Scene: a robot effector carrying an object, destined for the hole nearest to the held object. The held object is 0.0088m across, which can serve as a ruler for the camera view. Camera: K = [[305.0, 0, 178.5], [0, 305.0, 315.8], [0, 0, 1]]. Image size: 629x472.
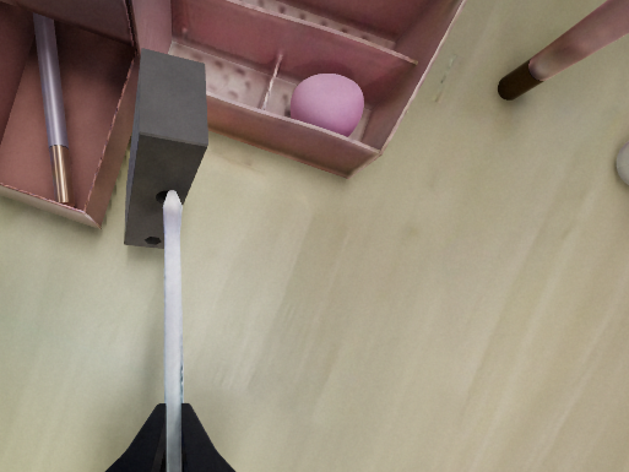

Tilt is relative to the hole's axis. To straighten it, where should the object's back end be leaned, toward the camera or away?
It should be leaned away from the camera.
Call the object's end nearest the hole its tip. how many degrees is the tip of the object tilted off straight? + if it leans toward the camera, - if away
-4.3°
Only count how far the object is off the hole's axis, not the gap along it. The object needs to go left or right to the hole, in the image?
Left
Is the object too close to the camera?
Yes.
